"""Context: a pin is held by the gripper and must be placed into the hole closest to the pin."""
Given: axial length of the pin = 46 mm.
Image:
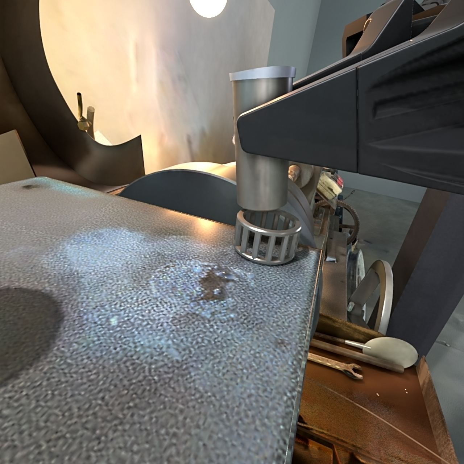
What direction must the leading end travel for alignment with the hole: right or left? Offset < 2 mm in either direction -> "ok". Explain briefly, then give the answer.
Leading end at [262, 202], hole at [269, 218]
Gap along the axis ≈ 3.3 mm
Pushed straight in, it lands at [260, 209]
Its miss has a component of 10.0 px left
Scale that way ≈ 2.57 px/mm
Offset = 10.0 / 2.57 = 3.9 mm
Answer: Right
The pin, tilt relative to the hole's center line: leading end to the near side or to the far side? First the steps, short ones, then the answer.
If it were straight, the pin would be seen about 71° from end-on
It's seen about 69° from end-on
Its tail end leans 71 - 69 = 2° to the near side, so its leading end points to the far side
Answer: Far side
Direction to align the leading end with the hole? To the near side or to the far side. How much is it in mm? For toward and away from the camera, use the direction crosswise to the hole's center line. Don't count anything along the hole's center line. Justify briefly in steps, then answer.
Leading end at [262, 202], hole at [269, 218]
Gap along the axis ≈ 3.3 mm
Pushed straight in, it lands at [260, 209]
Its miss has a component of 6.9 px to the far side
Scale that way ≈ 0.94 px/mm
Offset = 6.9 / 0.94 = 7.3 mm
Answer: 7.3 mm to the near side
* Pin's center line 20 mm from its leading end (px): [262, 151]
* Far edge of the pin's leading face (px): [263, 194]
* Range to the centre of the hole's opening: 10.6 cm
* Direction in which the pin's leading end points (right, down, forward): [0.05, 0.89, 0.45]
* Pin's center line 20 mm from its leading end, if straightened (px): [270, 151]
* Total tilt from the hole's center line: 9°
